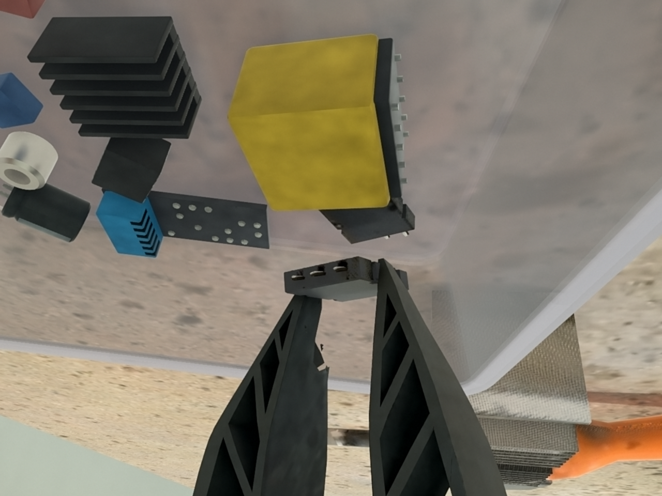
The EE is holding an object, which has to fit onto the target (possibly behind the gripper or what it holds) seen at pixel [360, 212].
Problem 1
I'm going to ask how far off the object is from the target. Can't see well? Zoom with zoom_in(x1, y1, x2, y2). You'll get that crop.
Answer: zoom_in(230, 160, 470, 400)
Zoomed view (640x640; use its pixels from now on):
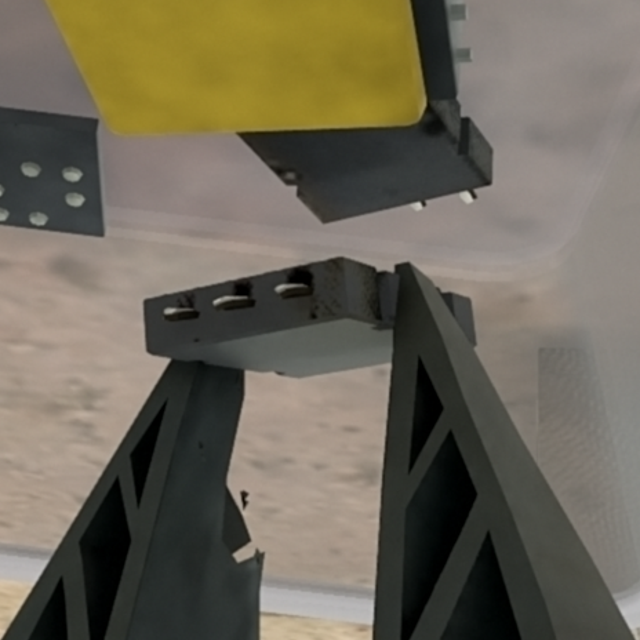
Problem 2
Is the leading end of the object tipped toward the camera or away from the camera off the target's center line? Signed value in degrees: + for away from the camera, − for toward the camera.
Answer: -18
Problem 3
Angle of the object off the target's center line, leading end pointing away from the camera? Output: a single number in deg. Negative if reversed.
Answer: -18
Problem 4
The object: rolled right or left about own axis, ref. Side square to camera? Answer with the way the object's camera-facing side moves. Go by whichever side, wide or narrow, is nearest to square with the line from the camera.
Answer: Left
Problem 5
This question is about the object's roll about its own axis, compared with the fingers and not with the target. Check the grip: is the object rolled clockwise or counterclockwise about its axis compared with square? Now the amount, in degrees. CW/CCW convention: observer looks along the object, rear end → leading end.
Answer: 0 degrees
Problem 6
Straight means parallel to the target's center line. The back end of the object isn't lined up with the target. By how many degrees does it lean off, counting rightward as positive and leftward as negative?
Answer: +11°
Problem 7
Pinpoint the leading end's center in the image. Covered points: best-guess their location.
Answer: (314, 297)
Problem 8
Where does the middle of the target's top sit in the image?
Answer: (346, 139)
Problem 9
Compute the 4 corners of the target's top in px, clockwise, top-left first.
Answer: (188, 88), (376, 31), (494, 187), (322, 226)
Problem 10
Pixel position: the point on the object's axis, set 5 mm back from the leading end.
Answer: (319, 352)
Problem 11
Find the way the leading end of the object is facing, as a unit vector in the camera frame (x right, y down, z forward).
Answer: [-0.08, -0.97, 0.24]
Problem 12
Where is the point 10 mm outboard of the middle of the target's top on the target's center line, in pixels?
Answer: (338, 225)
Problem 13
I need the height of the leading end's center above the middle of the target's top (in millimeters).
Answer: 18 mm
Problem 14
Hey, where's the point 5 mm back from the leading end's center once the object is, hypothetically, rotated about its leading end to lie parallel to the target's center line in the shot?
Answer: (309, 346)
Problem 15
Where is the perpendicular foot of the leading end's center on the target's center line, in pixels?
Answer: (331, 302)
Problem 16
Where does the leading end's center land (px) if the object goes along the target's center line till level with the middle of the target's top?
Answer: (330, 134)
